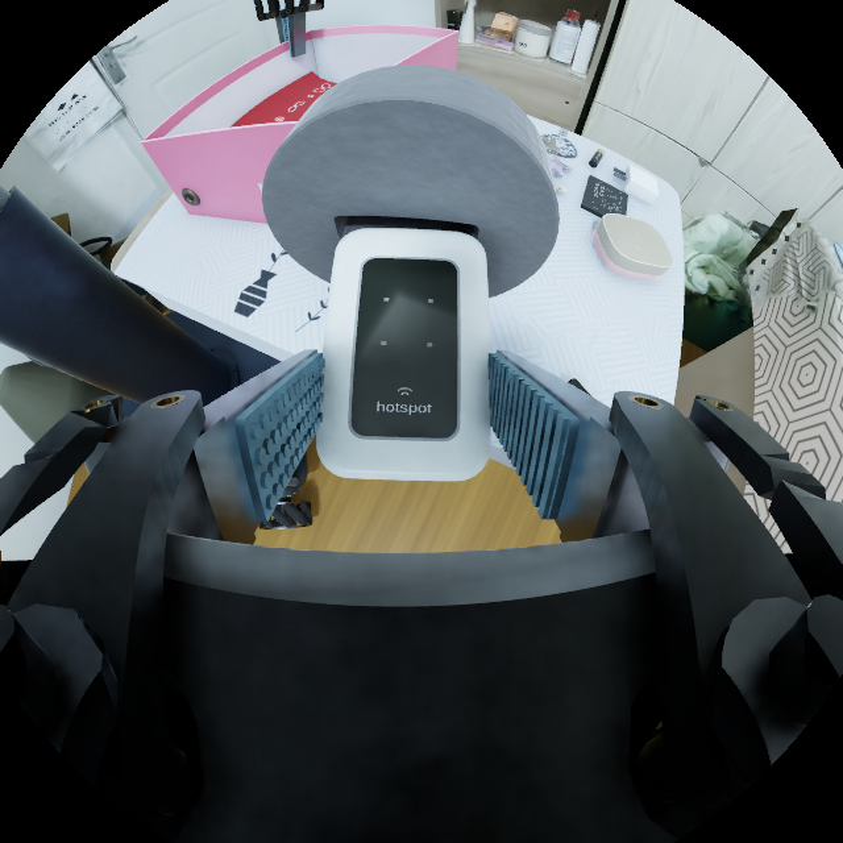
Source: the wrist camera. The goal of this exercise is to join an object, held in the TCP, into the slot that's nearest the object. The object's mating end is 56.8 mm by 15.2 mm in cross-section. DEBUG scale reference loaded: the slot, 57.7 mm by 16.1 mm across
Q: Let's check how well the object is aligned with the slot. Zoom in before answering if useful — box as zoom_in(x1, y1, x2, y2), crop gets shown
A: zoom_in(260, 160, 610, 510)
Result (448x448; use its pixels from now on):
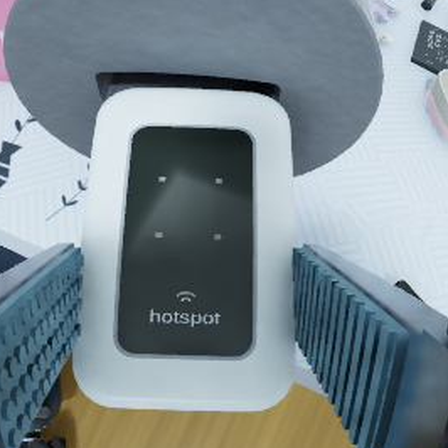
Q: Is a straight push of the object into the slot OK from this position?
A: Not yet. Swing the object's tail end 6.2° to the left and 5.5° toward the viewer, pivoting on its leading end. Twist it 2.7° anticlockwise, as seen from its tail end. Move the object 2.8 mm to the left. Then guide it straight in.
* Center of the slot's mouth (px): x=186, y=91
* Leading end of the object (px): x=194, y=98
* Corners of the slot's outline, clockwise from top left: x=93, y=71, x=282, y=84, x=275, y=117, x=102, y=104
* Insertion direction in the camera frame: [0.12, -0.97, 0.21]
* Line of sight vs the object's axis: 53.2°
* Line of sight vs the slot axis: 46.6°
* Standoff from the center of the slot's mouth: 2.7 mm
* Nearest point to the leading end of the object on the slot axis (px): x=185, y=97
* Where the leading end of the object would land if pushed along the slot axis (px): x=195, y=93
